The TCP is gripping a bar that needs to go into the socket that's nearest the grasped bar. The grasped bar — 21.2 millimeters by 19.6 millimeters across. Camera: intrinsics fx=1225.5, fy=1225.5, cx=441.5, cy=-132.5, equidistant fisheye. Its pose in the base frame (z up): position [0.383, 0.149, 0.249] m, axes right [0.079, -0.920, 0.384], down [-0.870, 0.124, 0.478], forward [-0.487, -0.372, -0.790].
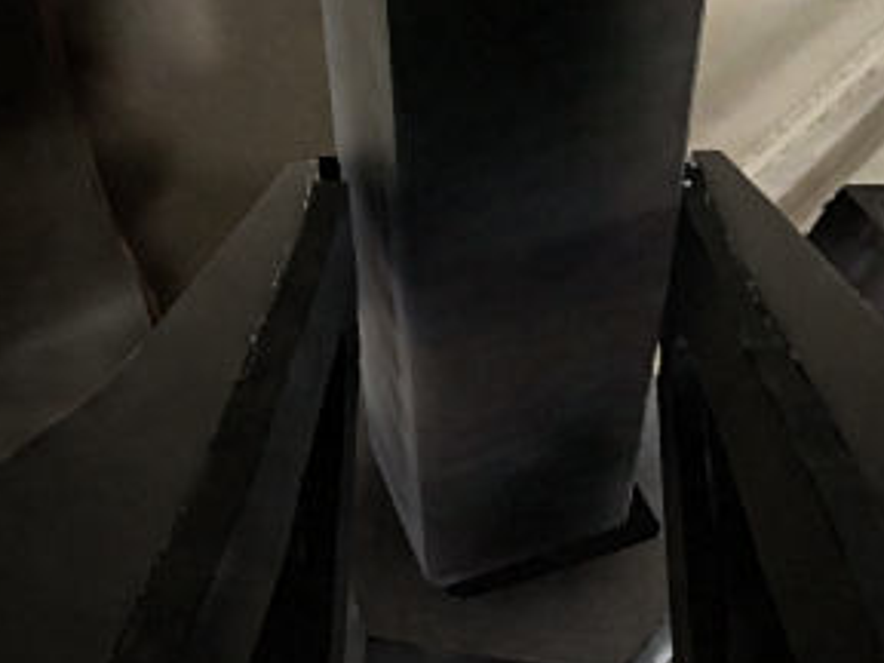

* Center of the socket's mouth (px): [520, 486]
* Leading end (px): [496, 480]
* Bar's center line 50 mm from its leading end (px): [501, 123]
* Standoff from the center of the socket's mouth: 1.7 mm
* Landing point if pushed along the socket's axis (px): [495, 488]
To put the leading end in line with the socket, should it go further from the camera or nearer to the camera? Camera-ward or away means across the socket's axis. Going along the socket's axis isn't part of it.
Further
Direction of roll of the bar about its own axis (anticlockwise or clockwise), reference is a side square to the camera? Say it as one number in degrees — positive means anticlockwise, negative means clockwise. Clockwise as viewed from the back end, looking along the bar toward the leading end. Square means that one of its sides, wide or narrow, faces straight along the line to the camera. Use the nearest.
22
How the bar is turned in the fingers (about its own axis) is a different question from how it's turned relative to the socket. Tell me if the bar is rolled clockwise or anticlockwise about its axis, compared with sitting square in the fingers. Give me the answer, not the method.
Anticlockwise
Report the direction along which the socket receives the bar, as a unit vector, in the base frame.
[-1.00, 0.00, 0.00]
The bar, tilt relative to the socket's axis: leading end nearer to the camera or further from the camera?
Further
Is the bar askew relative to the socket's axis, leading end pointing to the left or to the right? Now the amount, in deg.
Right, 6°
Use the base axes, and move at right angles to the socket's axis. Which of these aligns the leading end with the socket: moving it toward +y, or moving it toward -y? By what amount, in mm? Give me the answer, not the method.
-y, 2.6 mm
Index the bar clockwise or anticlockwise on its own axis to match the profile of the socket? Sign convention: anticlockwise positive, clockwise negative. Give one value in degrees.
1
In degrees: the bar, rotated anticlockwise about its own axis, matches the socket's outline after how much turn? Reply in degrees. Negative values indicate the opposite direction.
1
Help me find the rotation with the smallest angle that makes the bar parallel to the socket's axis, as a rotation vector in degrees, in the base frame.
[0, -1, -6]
